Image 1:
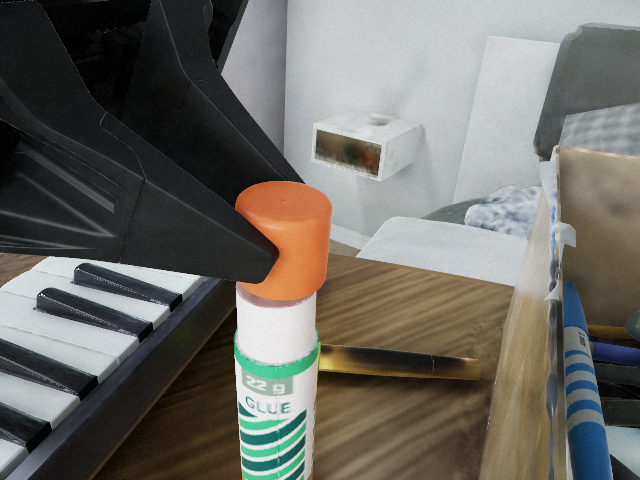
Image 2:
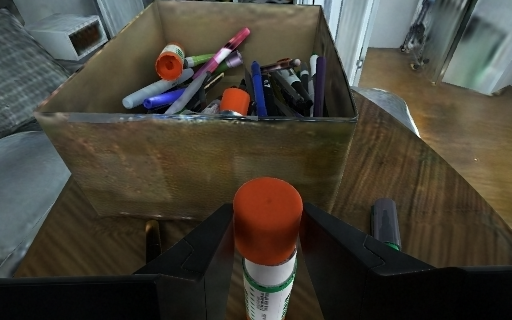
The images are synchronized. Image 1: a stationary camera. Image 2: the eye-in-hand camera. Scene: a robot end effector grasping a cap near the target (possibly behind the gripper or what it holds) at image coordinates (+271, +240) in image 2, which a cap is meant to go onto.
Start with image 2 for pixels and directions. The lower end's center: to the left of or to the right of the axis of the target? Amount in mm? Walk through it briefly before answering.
Lower end at [265, 236], target at [271, 240]
Gap along the axis ≈ 2.6 mm
Pushed straight on, it lands at [265, 239]
Its miss has a component of 5.8 px left
Scale that way ≈ 2.36 px/mm
Offset = 5.8 / 2.36 = 2.5 mm
Answer: left, 2.5 mm

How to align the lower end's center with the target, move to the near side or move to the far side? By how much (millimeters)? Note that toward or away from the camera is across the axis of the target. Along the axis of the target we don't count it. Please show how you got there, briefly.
Image 2: lower end at [265, 236], target at [271, 240]
Image 1: lower end at [281, 272], target at [276, 284]
Let g be the gap along the axis, d the offset away from image 2's camera, and s the offset to the right in image 2
s ≈ -2.5 mm
In image 2 it looks 1.3 mm out along the axis: 0.49 g + 0.87 d + 0.02 s = 1.3
In image 1 it looks 3.3 mm out along the axis: 0.82 g - 0.29 d - 0.49 s = 3.3
Solving: g = 2.6 mm, d = 0.1 mm
Answer: near side, 0.1 mm

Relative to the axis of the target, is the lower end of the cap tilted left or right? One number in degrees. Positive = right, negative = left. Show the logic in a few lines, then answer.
Lower end at [265, 236]
20 mm back along its center line: [267, 206]
If it were straight, that would be at [266, 208]
The difference has a component of 0.8 px right
At about 2.72 px/mm, that's 0.8 / 2.72 = 0.3 mm
Its rear end leans asin(0.3 / 20) = 1° that way, so its lower end points left
Answer: -1

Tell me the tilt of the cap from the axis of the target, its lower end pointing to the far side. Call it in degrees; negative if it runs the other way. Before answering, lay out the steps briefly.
Lower end at [265, 236]
20 mm back along its center line: [267, 206]
If it were straight, that would be at [266, 208]
The difference has a component of 2.5 px to the far side
At about 2.24 px/mm, that's 2.5 / 2.24 = 1.1 mm
Its rear end leans asin(1.1 / 20) = 3° that way, so its lower end points to the near side
Answer: -3
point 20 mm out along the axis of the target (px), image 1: [276, 221]
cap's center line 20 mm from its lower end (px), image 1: [284, 210]
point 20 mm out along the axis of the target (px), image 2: [273, 213]
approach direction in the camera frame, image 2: [0.00, 0.71, 0.71]
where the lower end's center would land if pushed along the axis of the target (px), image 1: [281, 279]
